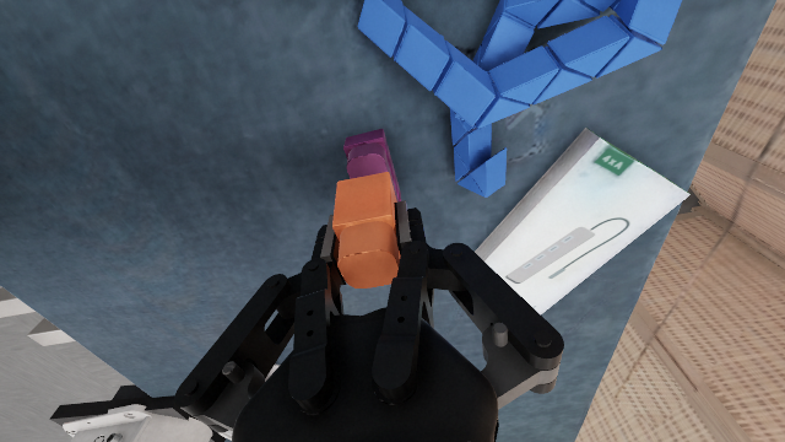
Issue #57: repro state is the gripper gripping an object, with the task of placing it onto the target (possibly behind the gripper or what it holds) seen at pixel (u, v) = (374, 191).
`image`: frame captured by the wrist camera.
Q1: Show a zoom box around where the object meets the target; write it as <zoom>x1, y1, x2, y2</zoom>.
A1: <zoom>250, 130, 500, 380</zoom>
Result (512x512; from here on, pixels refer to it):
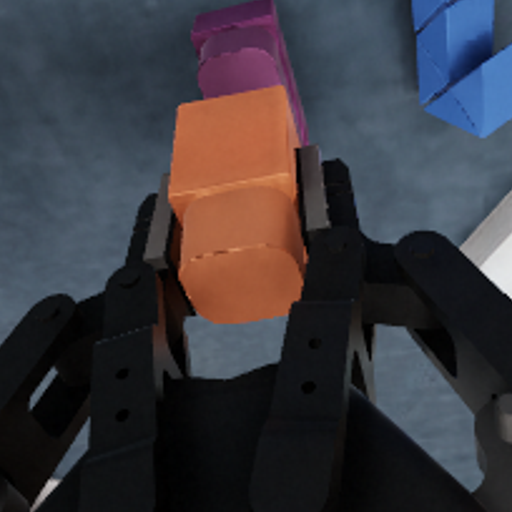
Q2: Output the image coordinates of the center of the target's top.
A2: (253, 125)
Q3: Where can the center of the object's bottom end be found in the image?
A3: (257, 173)
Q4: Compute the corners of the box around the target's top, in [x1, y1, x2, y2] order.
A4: [188, 41, 310, 196]
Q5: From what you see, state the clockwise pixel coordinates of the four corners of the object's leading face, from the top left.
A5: (176, 104), (283, 82), (322, 230), (236, 246)
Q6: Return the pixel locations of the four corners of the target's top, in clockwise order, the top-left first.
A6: (188, 61), (270, 41), (310, 181), (239, 196)
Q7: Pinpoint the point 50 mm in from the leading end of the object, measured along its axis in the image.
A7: (261, 304)
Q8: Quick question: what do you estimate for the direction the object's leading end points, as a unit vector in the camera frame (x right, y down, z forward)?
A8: [-0.06, -0.69, 0.72]
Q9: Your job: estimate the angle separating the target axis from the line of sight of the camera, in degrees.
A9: 32°
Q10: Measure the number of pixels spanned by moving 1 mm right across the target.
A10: 2.7
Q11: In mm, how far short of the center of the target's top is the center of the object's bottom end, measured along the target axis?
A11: 38 mm
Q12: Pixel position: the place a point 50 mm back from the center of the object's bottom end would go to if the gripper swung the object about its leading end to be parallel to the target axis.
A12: (254, 288)
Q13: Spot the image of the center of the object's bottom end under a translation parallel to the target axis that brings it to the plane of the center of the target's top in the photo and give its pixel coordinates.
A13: (258, 112)
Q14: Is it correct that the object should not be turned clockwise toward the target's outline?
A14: Yes
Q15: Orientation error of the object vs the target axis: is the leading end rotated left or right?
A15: Left
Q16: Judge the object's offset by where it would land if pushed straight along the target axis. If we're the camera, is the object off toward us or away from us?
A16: toward us
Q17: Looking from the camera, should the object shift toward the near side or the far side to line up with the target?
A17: Far side
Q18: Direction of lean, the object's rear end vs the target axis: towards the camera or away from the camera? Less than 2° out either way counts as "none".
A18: Away
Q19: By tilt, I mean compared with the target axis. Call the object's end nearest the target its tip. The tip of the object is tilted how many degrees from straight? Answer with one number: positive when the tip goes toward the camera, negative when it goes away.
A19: +7°
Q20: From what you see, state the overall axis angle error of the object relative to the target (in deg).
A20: 7°
